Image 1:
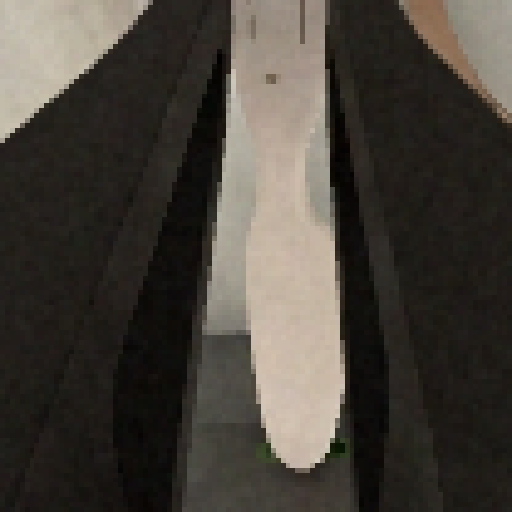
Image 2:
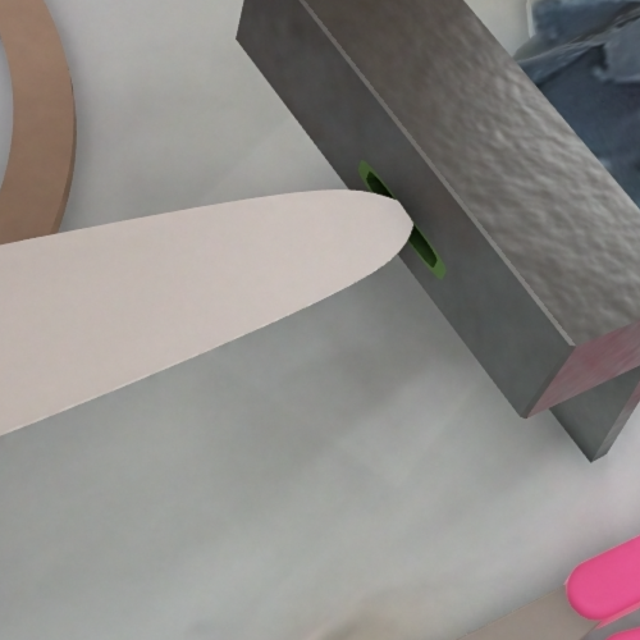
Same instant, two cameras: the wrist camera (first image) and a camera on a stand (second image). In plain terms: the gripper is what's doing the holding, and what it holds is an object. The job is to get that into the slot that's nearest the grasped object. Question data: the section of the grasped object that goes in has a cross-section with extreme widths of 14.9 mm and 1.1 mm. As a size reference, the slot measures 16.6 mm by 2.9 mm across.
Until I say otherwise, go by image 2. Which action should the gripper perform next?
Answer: Swing the object's tail end 2° toward the top of the picture, pivoting on its leading end. Twist it 8° counterclockwise, as seen from its tail end. Move the object 3.8 mm to the far side. Then push it straight in.
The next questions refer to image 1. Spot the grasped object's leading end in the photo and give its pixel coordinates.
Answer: [299, 465]
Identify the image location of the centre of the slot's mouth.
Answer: [306, 449]
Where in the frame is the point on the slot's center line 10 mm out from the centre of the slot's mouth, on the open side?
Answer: [309, 423]
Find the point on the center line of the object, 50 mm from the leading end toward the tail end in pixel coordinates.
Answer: [299, 321]
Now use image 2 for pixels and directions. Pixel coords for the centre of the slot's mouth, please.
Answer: [401, 219]
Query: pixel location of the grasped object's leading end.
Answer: [404, 213]
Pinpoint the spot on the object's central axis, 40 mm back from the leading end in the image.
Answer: [102, 305]
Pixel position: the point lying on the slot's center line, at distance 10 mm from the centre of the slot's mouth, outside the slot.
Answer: [337, 234]
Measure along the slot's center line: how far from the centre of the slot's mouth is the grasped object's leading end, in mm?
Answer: 1.9 mm
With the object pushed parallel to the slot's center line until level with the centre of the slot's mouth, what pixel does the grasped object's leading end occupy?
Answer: [415, 210]
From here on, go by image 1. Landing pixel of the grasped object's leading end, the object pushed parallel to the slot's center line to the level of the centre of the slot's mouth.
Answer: [298, 470]
